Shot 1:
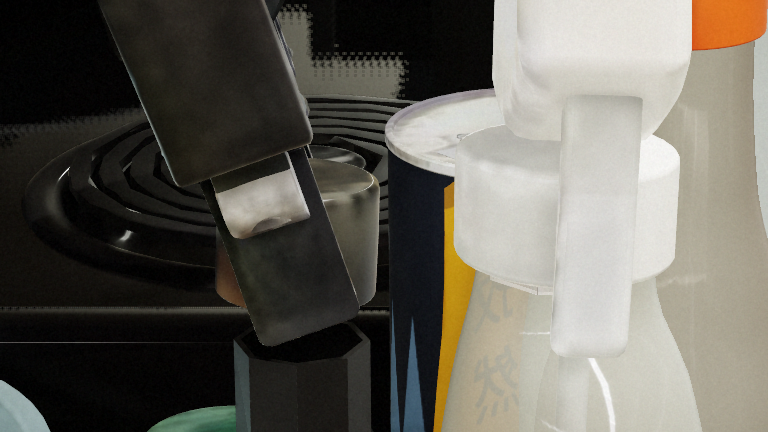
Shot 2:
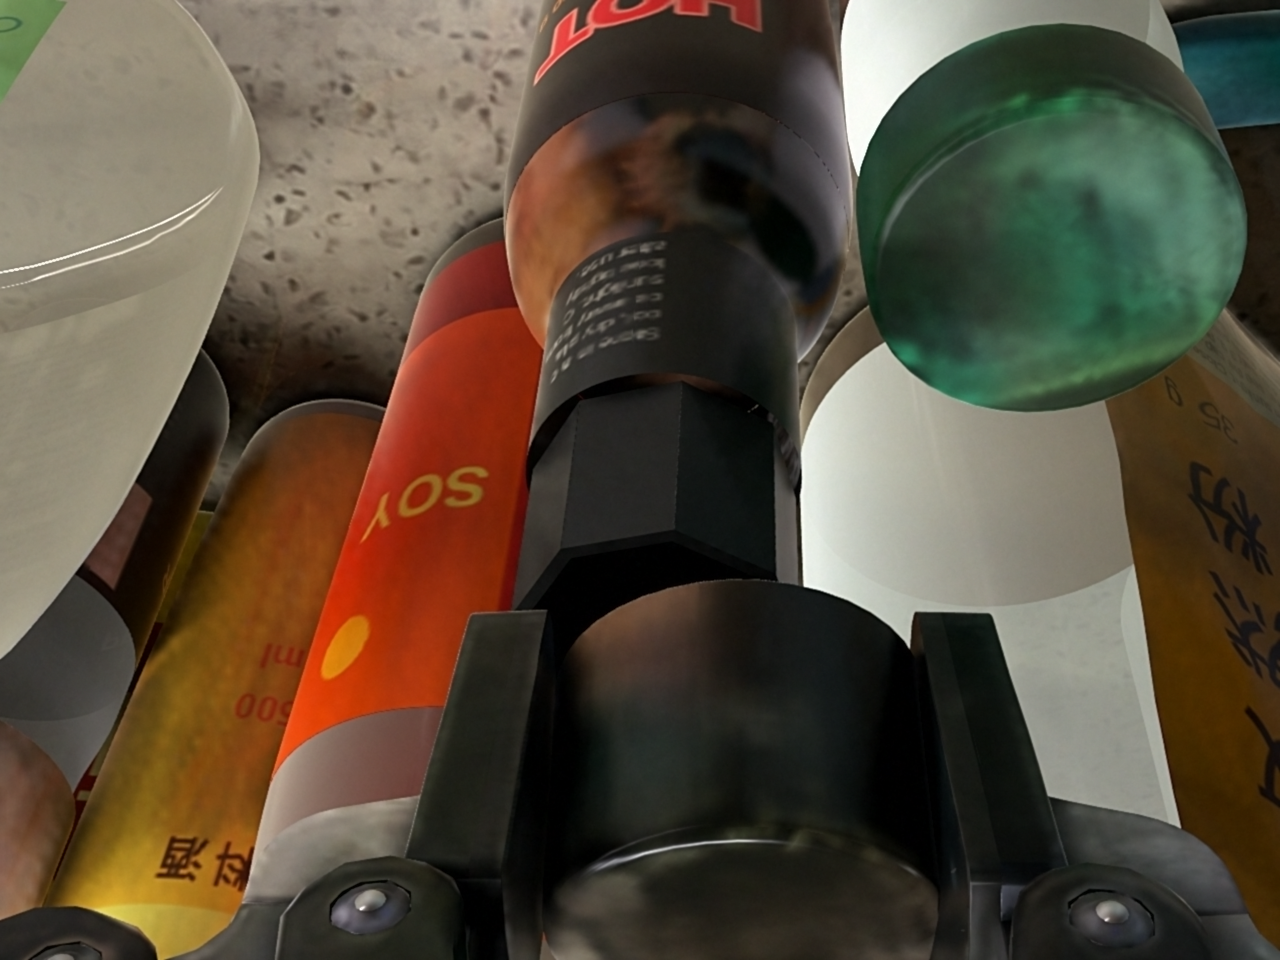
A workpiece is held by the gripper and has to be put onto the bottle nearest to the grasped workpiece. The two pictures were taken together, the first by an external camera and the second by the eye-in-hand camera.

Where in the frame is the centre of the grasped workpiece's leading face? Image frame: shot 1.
(295, 290)
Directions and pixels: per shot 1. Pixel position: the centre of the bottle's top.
(300, 339)
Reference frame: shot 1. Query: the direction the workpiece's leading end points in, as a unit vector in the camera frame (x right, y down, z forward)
[-0.06, 0.95, 0.30]
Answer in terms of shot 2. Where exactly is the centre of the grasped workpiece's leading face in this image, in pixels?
(737, 694)
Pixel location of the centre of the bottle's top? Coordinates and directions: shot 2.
(655, 632)
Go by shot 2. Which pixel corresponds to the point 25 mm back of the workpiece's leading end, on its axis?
(742, 946)
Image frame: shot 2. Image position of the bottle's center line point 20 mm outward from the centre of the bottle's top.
(644, 803)
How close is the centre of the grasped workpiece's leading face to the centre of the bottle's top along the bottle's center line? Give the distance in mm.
7.9 mm
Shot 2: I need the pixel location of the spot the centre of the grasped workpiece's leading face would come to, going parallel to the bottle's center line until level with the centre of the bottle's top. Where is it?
(738, 630)
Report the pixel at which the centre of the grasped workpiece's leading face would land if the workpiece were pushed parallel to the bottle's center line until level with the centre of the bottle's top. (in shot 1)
(295, 325)
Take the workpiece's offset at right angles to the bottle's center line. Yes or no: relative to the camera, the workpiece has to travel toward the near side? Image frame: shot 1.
Yes
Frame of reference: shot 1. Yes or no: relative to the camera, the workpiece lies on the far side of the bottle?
Yes
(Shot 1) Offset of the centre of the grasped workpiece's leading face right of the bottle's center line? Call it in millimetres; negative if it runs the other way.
-1.0
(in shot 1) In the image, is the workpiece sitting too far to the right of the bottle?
No
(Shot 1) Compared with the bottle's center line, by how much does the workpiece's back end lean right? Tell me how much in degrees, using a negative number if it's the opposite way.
+4
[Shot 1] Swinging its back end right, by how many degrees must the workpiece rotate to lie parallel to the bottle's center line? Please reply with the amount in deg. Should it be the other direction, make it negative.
-4
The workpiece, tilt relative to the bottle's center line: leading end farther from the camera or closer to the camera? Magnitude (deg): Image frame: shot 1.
closer, 1°
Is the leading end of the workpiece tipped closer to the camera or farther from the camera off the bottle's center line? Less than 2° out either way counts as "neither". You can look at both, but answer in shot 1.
neither
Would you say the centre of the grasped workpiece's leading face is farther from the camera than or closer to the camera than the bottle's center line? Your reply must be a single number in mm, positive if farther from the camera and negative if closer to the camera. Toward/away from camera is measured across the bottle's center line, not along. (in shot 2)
-0.7
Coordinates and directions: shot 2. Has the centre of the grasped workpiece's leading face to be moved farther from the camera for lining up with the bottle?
yes
